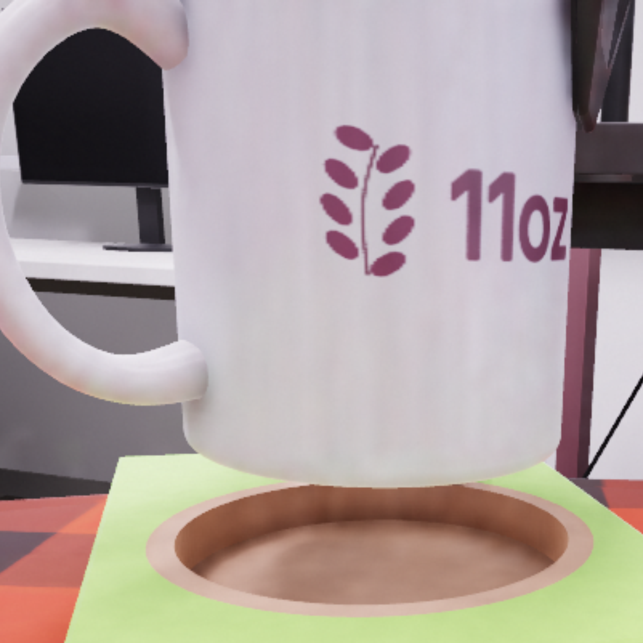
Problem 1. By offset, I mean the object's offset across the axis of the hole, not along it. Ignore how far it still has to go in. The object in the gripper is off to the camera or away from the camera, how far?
Away from the camera, 10.8 mm.
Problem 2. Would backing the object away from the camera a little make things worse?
Yes
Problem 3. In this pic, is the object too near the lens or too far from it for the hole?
Too far
